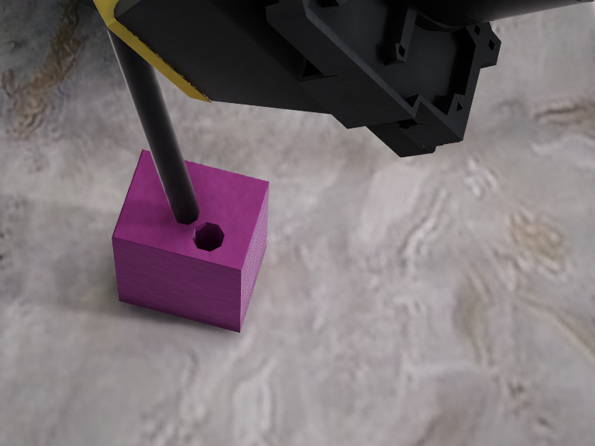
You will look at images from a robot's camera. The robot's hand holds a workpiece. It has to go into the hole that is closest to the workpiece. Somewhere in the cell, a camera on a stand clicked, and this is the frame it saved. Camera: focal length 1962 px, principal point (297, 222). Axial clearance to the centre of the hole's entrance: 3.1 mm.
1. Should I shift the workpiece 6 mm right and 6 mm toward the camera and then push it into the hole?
No. Tilt the workpiece's top 8 deg right and 2 deg toward the camera, pivoting on its lower end. Then make that move, and slide it straight in.
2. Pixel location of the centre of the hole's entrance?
(208, 236)
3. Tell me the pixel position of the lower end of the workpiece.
(187, 215)
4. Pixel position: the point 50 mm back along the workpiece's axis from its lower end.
(159, 132)
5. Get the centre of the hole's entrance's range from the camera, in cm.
59.8 cm
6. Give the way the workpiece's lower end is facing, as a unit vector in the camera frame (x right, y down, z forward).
[0.11, 0.46, 0.88]
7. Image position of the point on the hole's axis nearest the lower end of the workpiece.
(208, 232)
